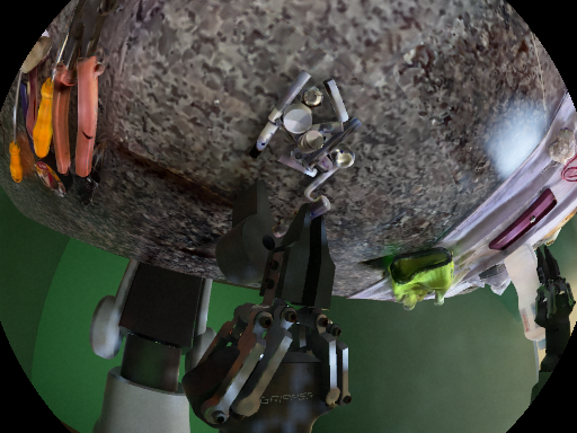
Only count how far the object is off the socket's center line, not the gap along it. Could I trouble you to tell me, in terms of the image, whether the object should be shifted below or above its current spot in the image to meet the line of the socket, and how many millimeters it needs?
Below, 4.8 mm

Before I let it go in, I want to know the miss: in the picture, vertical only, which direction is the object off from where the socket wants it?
Up

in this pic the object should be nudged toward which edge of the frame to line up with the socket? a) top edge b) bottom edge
b

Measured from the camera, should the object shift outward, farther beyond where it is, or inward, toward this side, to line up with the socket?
Inward

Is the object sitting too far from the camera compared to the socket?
Yes

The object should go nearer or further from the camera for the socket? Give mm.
Nearer, 3.4 mm.
